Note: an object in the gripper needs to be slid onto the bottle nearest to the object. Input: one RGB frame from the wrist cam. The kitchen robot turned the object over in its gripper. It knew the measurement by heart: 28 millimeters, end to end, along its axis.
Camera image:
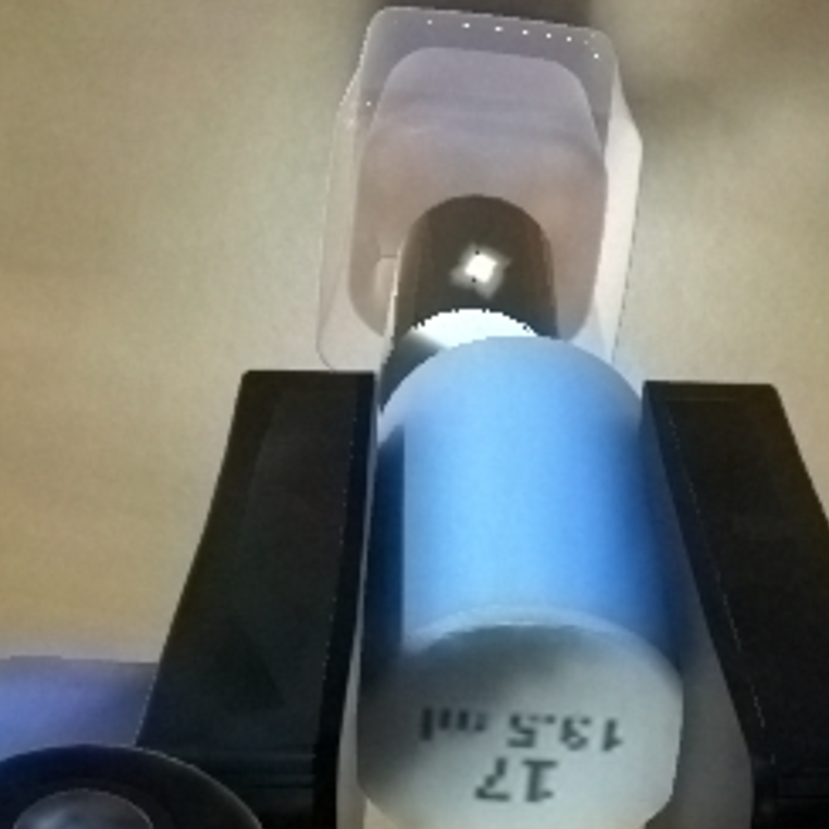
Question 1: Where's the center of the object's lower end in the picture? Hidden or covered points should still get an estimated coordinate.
(514, 456)
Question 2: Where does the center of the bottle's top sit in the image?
(471, 397)
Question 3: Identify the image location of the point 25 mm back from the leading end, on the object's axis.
(520, 716)
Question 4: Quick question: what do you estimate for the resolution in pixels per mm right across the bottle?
14.4
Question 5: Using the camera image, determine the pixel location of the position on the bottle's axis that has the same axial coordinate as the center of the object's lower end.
(467, 490)
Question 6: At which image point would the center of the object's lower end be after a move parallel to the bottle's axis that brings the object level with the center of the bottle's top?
(512, 365)
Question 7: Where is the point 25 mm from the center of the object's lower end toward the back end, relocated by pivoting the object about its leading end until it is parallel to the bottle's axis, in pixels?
(518, 695)
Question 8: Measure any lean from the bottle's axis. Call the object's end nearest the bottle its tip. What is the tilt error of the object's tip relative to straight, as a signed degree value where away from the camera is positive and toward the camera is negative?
-3°
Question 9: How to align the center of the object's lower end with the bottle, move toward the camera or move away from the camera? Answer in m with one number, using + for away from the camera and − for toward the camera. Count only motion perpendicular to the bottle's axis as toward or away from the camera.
0.0025
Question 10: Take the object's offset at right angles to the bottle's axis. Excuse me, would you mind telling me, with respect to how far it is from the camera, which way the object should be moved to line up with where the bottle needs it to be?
Farther from the camera
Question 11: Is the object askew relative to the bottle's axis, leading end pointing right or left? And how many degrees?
0°
